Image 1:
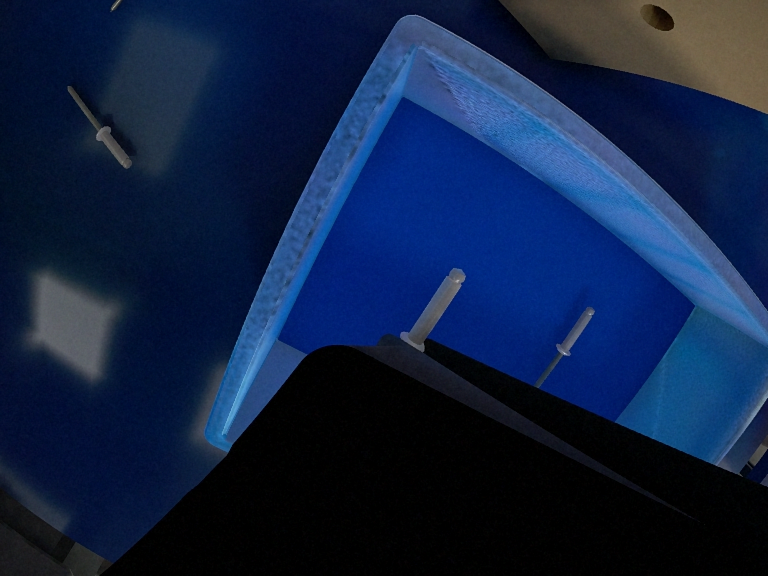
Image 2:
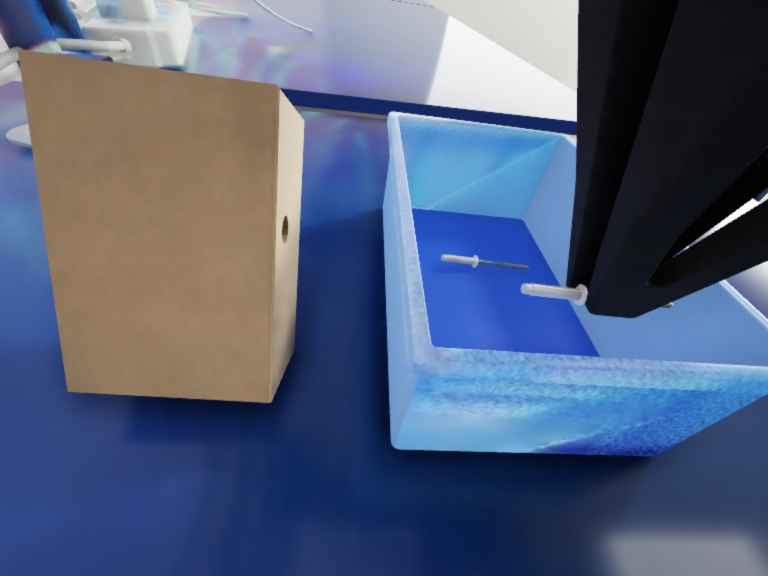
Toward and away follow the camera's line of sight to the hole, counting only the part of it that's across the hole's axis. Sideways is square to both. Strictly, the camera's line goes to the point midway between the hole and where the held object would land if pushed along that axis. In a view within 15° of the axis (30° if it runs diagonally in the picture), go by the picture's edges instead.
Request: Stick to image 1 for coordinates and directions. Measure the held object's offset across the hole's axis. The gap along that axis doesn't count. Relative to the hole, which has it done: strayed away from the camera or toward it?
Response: away
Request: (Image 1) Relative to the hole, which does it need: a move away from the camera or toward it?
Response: toward
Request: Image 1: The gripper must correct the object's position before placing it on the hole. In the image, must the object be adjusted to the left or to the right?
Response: To the right
